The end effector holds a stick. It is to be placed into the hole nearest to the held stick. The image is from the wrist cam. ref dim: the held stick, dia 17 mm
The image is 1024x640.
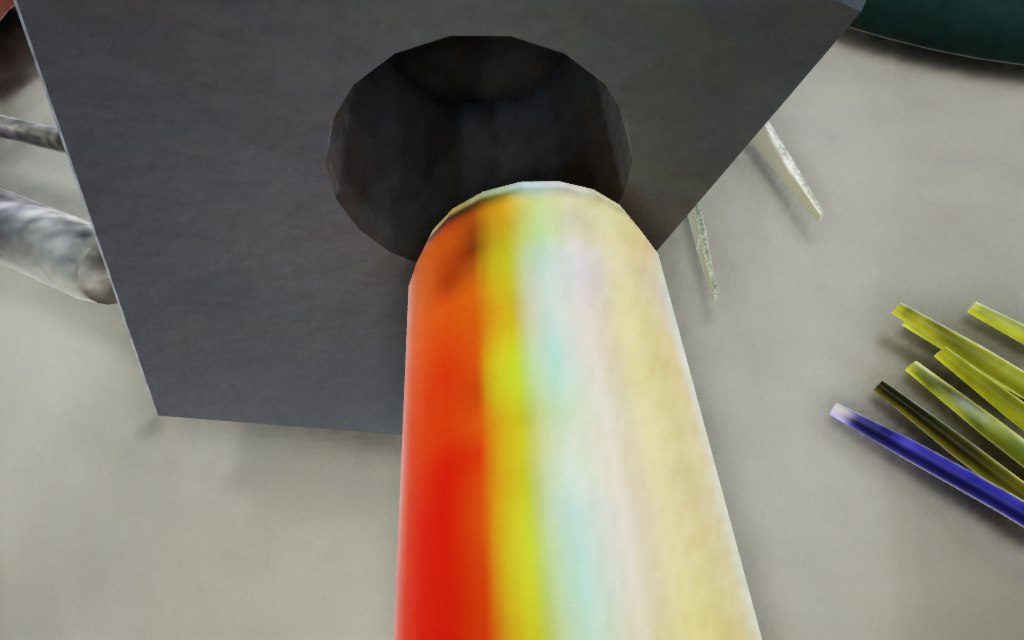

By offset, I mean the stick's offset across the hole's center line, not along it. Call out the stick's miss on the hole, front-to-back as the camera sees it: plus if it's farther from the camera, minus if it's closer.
+7 mm
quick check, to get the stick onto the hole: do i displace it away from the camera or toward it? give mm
toward the camera, 7 mm
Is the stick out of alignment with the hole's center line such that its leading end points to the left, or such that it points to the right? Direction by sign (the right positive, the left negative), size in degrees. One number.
0
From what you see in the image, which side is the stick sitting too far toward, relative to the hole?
The right
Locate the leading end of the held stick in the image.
(531, 260)
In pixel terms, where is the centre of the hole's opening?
(481, 180)
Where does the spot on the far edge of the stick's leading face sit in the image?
(533, 321)
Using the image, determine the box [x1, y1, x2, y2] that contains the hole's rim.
[326, 36, 630, 272]
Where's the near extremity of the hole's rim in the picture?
(464, 34)
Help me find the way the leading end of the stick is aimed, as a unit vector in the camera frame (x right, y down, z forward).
[-0.07, -0.83, 0.55]
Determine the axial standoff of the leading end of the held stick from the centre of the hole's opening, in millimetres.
1
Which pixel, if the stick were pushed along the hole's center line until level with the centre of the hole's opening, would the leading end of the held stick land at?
(530, 250)
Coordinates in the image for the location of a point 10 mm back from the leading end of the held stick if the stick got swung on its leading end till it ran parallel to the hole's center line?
(543, 384)
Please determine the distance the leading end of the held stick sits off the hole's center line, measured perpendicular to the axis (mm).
8
